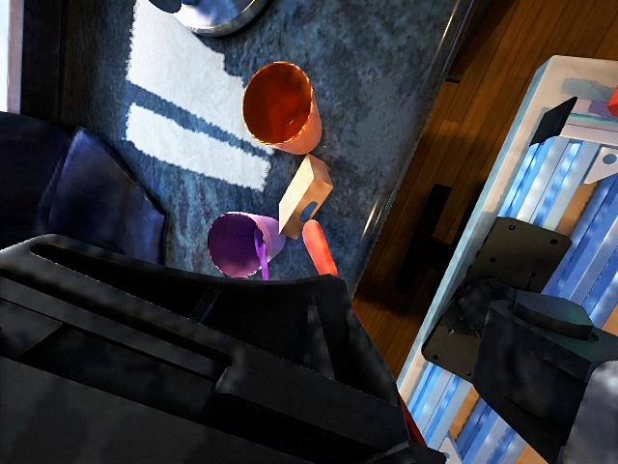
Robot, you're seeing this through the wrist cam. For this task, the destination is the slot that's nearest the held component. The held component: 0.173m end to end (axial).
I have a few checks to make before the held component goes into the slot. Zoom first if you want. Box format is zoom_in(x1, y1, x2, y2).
zoom_in(270, 160, 420, 310)
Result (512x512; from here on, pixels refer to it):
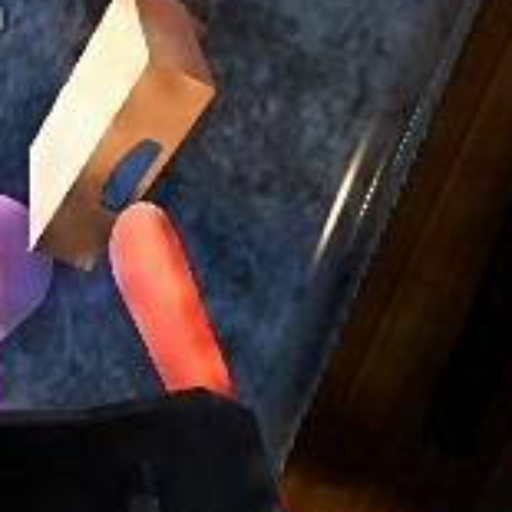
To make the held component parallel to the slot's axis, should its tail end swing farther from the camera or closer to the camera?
farther
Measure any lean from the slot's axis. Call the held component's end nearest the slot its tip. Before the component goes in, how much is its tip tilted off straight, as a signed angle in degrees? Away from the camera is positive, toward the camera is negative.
+5.4°
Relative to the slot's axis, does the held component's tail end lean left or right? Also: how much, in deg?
9.0° right
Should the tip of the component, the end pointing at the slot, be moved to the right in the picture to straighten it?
Yes
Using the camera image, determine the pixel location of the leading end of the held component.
(127, 221)
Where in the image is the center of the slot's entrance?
(126, 175)
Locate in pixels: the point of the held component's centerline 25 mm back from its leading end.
(151, 276)
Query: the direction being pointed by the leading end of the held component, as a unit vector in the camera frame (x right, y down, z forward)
[-0.24, -0.56, 0.79]
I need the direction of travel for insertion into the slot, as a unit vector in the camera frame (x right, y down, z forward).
[-0.10, -0.66, 0.74]
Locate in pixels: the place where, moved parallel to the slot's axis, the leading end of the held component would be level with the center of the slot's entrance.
(120, 177)
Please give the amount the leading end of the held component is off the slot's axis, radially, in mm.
2.0
